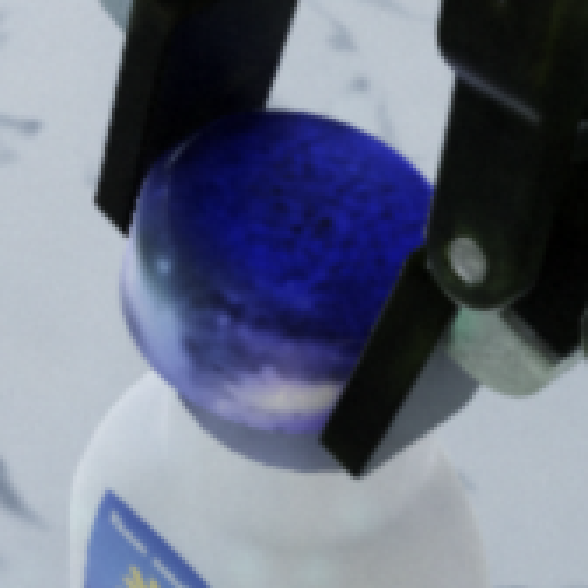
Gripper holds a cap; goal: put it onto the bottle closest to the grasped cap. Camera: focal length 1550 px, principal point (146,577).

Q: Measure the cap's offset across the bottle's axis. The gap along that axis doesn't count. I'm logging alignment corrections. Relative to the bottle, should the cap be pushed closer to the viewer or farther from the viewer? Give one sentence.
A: It should be pushed closer to the viewer.
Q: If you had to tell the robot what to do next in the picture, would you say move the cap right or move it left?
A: I'd say move it right.
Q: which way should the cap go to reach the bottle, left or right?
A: right
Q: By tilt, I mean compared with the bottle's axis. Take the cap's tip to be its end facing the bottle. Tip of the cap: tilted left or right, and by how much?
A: Left by 9°
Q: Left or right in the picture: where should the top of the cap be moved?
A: Left
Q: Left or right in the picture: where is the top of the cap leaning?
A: Right
